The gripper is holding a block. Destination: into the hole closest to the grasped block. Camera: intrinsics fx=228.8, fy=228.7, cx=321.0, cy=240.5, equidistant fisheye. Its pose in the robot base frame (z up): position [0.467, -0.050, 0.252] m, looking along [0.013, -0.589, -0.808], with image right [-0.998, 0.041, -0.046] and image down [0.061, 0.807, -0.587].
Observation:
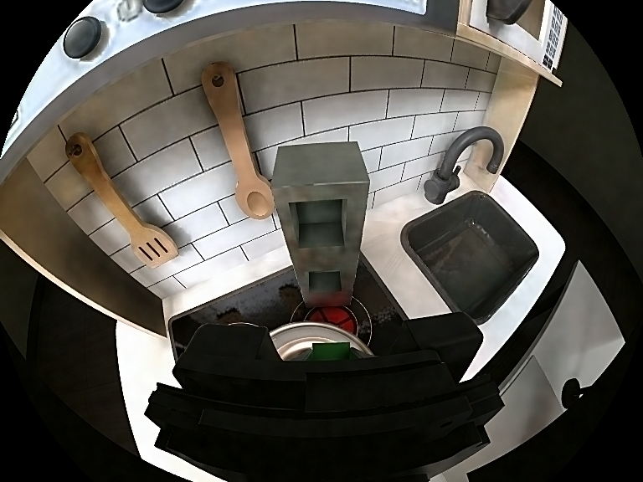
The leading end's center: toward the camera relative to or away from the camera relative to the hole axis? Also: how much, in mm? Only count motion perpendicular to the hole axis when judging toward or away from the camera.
0.1 mm toward
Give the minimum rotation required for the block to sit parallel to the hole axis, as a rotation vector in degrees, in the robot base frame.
[1, 0, 1]
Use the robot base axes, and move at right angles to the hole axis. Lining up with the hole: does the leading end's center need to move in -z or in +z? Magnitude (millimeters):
0.1 mm -z
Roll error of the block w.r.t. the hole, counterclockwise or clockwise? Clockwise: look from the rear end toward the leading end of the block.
Clockwise
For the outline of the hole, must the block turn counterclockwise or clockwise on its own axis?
Counterclockwise
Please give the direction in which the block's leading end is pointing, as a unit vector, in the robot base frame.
[-0.02, -1.00, 0.02]
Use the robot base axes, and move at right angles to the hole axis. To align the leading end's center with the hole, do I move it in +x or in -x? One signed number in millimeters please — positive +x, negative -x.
0.2
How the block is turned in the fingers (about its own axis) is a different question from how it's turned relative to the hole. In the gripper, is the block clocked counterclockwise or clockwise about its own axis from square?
Clockwise
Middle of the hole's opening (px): (324, 282)
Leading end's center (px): (328, 346)
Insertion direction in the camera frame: [-0.04, -0.81, 0.59]
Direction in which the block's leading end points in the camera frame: [-0.03, -0.82, 0.57]
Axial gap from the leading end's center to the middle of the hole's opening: 57.1 mm
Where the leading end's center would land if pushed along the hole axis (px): (324, 282)
